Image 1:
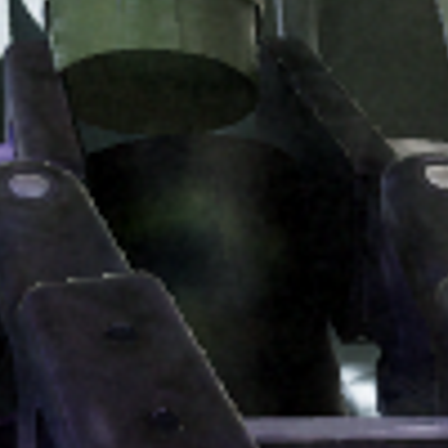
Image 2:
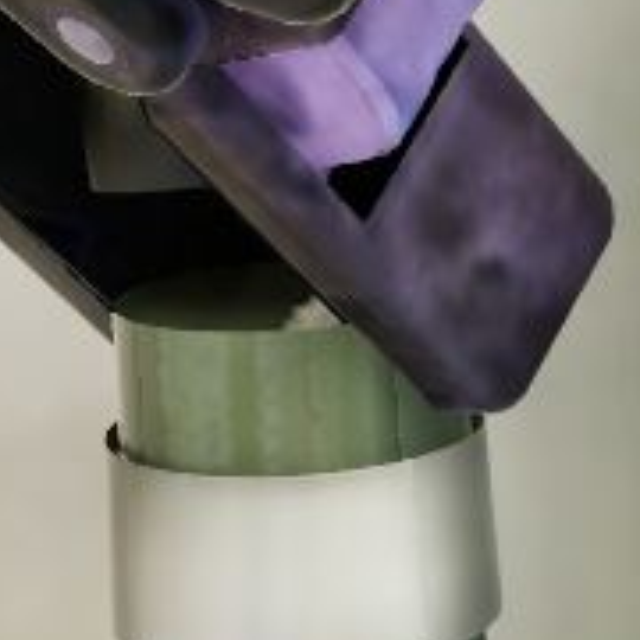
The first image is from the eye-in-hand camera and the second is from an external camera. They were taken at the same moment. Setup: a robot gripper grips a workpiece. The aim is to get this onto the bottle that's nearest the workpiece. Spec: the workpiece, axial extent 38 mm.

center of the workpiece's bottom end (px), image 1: (176, 181)
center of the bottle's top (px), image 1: (152, 95)
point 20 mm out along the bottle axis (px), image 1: (157, 258)
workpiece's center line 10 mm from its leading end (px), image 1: (188, 265)
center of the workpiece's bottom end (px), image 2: (284, 161)
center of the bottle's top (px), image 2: (286, 293)
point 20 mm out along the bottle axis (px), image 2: (269, 32)
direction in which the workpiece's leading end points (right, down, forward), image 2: [0.13, 0.96, 0.23]
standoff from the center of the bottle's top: 9.6 mm
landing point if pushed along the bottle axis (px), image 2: (292, 281)
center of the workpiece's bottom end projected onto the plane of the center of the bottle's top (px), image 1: (173, 108)

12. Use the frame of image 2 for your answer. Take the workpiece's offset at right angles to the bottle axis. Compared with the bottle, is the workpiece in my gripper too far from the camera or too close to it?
It's too far from the camera.

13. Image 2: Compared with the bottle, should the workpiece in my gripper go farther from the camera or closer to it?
It should go closer to the camera.

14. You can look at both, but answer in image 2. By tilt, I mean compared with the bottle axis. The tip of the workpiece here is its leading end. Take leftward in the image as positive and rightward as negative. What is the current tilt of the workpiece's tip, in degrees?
-4°

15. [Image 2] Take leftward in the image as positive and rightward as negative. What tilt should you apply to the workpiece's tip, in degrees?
4°

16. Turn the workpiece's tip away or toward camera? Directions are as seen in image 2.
away

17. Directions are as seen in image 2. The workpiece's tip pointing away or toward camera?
toward

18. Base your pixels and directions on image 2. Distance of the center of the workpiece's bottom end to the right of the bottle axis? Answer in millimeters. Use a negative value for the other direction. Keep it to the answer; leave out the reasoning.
0.6

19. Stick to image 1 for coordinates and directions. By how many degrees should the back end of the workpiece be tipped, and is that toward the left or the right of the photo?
6°, toward the left.

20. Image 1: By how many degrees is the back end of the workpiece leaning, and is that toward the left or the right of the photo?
6°, toward the right.
